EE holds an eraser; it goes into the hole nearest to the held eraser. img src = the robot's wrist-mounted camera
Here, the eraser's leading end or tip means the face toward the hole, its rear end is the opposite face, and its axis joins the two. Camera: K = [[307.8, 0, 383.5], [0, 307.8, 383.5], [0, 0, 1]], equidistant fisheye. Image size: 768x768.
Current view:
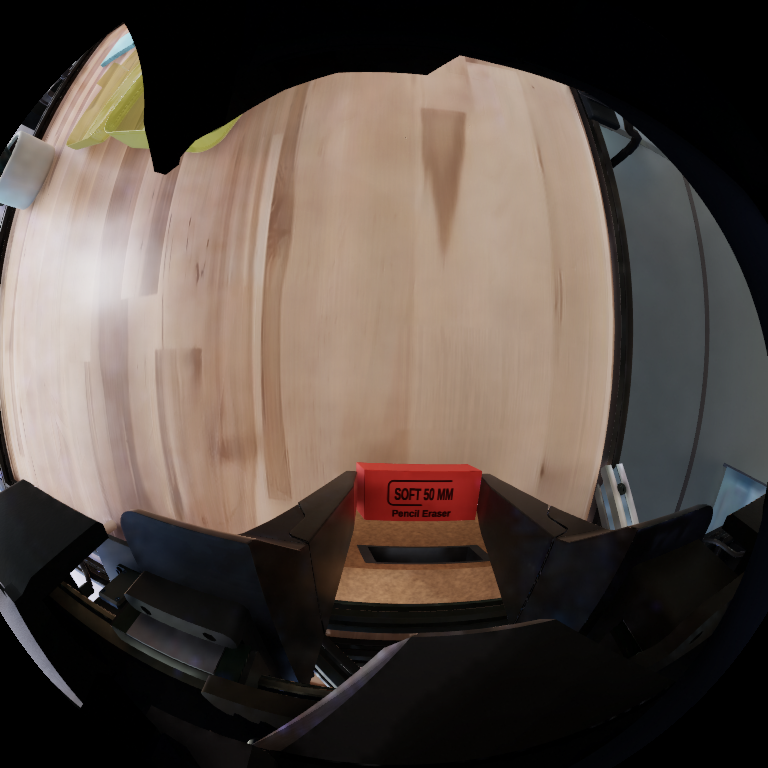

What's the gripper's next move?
Move the eraser 5 mm right and 4 mm away from the camera. Then guide it straight in.
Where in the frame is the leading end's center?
[415, 516]
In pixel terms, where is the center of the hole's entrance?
[424, 555]
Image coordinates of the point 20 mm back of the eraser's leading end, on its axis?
[418, 467]
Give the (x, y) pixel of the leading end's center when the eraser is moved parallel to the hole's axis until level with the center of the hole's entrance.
[411, 560]
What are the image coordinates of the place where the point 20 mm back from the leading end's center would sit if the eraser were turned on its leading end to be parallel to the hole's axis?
[418, 467]
